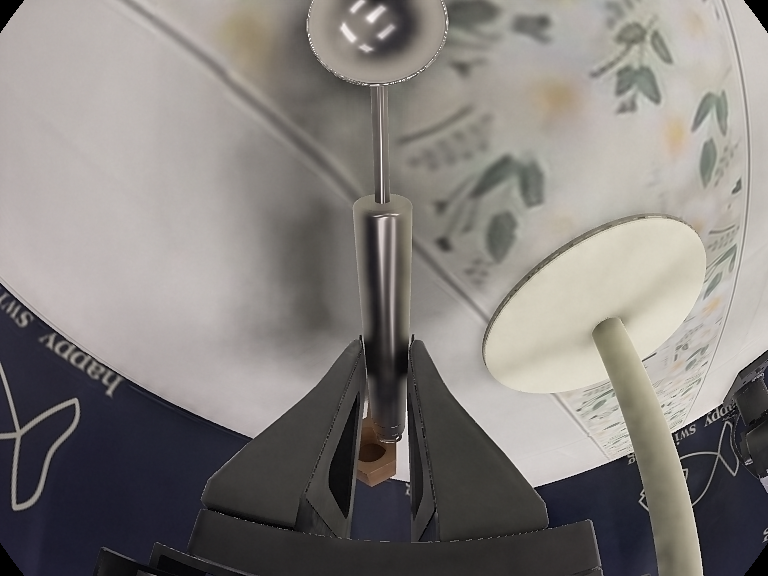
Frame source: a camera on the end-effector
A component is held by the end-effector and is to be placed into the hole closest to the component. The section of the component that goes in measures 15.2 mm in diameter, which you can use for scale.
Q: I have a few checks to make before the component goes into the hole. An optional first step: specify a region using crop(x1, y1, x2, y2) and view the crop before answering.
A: crop(310, 350, 470, 510)
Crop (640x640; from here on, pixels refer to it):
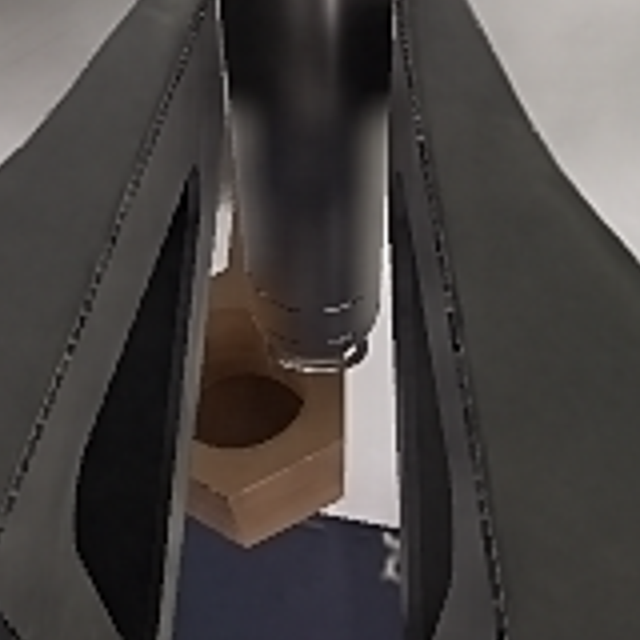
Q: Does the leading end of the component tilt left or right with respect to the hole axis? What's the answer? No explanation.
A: Left
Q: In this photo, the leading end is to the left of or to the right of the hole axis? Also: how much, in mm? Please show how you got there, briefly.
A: Leading end at (317, 369), hole at (232, 376)
Gap along the axis ≈ 0.3 mm
Pushed straight in, it lands at (317, 370)
Its miss has a component of 84.8 px right
Scale that way ≈ 7.85 px/mm
Offset = 84.8 / 7.85 = 10.8 mm
Final answer: Right, 10.8 mm
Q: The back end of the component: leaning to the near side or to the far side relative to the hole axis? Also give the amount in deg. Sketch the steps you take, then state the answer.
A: If it were straight, the component would be seen about 18° from end-on
It's seen about 27° from end-on
Its back end leans 27 - 18 = 9° to the far side, so its leading end points to the near side
Final answer: Far side, 9 degrees
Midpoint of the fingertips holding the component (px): (306, 6)
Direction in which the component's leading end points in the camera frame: [0.03, 0.82, 0.57]
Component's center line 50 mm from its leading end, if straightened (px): (308, 210)
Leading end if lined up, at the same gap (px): (232, 376)
